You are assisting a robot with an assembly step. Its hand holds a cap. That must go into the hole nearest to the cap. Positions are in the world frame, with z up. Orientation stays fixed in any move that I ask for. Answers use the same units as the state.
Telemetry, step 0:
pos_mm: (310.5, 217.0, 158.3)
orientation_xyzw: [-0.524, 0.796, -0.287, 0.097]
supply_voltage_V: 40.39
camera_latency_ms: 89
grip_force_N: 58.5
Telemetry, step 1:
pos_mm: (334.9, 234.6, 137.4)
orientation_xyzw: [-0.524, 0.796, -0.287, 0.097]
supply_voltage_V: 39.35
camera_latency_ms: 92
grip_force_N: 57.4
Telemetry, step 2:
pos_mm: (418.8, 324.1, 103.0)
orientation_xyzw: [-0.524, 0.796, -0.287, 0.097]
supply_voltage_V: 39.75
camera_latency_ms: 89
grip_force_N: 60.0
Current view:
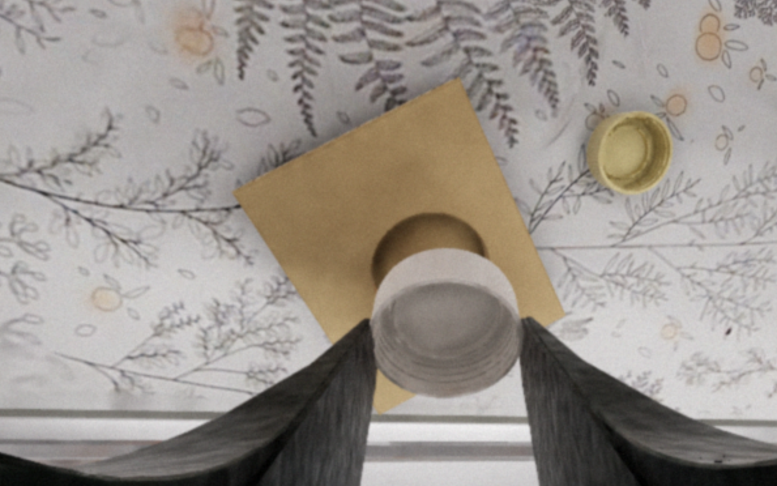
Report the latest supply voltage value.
39.75 V
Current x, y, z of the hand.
(418.8, 324.1, 103.0)
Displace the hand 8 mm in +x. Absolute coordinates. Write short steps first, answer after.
Now at (418.8, 324.1, 103.0)
Move by (8.0, 0.0, 0.0)
x: 418.8 + 8.0 = 426.8
y: 324.1 + 0.0 = 324.1
z: 103.0 + 0.0 = 103.0
Final answer: (426.8, 324.1, 103.0)
